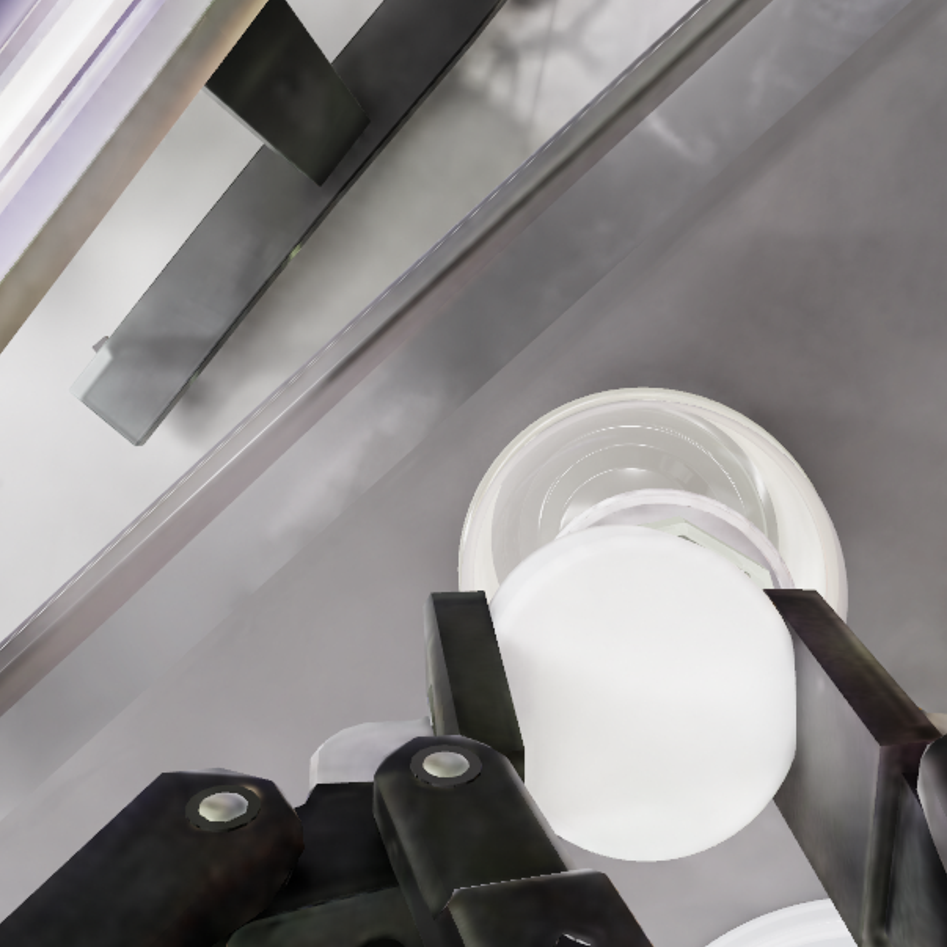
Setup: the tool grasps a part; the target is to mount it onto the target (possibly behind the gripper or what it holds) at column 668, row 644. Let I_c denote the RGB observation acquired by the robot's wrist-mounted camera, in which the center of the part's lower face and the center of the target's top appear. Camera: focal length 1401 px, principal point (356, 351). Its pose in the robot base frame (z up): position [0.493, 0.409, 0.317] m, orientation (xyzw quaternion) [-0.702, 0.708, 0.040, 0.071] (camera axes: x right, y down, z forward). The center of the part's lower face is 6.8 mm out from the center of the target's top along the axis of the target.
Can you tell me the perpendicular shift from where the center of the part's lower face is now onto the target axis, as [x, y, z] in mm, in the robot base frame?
[2.6, -5.7, 0.0]
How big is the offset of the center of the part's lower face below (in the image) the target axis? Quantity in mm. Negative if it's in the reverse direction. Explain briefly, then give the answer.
Leading end at (621, 675), target at (668, 644)
Gap along the axis ≈ 6.8 mm
Pushed straight on, it lands at (619, 665)
Its miss has a component of 21.9 px down in the image
Scale that way ≈ 8.45 px/mm
Offset = 21.9 / 8.45 = 2.6 mm
Answer: 2.6
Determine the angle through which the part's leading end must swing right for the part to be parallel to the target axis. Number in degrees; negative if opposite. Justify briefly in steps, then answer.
Leading end at (621, 675)
10 mm back along its center line: (637, 689)
If it were straight, that would be at (624, 692)
The difference has a component of 13.4 px right
At about 9.45 px/mm, that's 13.4 / 9.45 = 1.4 mm
Its rear end leans asin(1.4 / 10) = 8° that way, so its leading end points left
Answer: 8
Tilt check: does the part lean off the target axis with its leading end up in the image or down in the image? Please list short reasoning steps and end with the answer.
Leading end at (621, 675)
10 mm back along its center line: (637, 689)
If it were straight, that would be at (624, 692)
The difference has a component of 3.3 px up in the image
At about 9.36 px/mm, that's 3.3 / 9.36 = 0.4 mm
Its rear end leans asin(0.4 / 10) = 2° that way, so its leading end points down in the image
Answer: Down
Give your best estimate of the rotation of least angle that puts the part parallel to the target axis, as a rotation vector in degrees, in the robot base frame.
[-8, -2, 0]
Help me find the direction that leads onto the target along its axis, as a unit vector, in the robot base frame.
[0.00, 0.00, -1.00]
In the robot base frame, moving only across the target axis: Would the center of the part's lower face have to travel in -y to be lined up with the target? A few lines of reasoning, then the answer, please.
Move right ≈ 5.7 mm, along [-0.01, -1.00, 0.00]
Move down in the image ≈ -2.6 mm, along [-1.00, 0.01, 0.00]
y: 5.7 × -1.0 + -2.6 × 0.01 = -5.7 mm
Answer: Yes
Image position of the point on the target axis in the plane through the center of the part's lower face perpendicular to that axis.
(672, 654)
